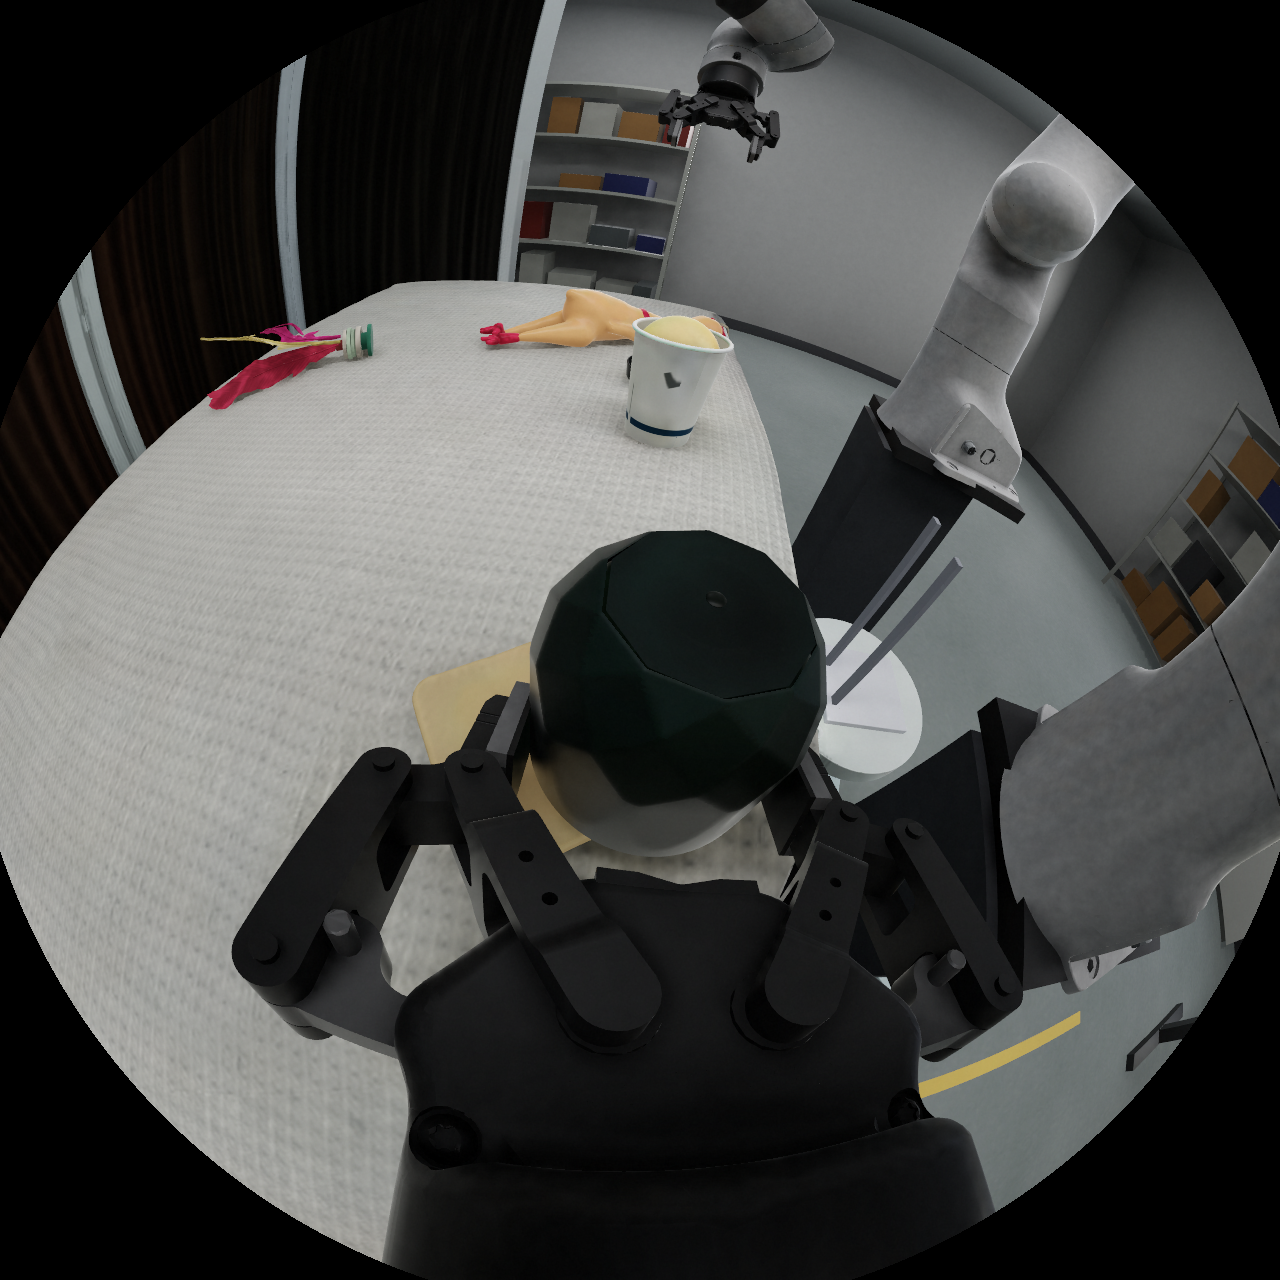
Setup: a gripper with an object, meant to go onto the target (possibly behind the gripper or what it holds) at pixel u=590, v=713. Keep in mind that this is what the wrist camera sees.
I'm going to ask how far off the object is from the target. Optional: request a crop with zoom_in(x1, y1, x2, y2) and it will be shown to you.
zoom_in(190, 320, 960, 1090)
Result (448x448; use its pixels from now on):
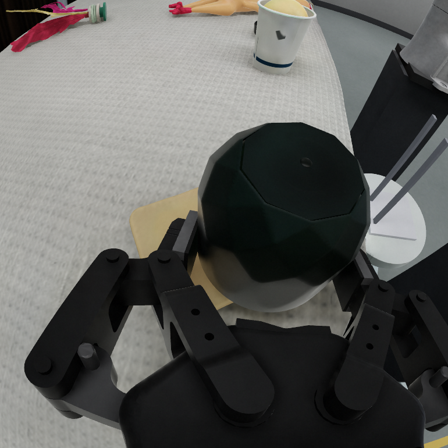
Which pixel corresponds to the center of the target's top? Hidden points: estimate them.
(233, 228)
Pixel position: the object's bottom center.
(267, 243)
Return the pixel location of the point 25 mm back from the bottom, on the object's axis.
(278, 221)
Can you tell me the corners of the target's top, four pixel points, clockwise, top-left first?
(124, 210), (281, 159), (340, 241), (165, 326)
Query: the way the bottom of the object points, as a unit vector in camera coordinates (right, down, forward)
[-0.18, 0.60, 0.78]
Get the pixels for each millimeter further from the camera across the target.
1.5
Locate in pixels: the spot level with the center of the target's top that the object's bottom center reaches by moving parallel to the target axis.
(264, 250)
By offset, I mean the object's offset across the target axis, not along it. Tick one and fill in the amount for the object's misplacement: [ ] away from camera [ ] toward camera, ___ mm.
Toward camera, 7 mm
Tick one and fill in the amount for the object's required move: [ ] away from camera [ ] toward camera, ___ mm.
Away from camera, 7 mm
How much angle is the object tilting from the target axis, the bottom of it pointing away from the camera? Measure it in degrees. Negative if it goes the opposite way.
-1
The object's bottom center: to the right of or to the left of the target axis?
right
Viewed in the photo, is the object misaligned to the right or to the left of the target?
Right
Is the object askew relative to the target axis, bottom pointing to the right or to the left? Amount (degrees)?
0 degrees
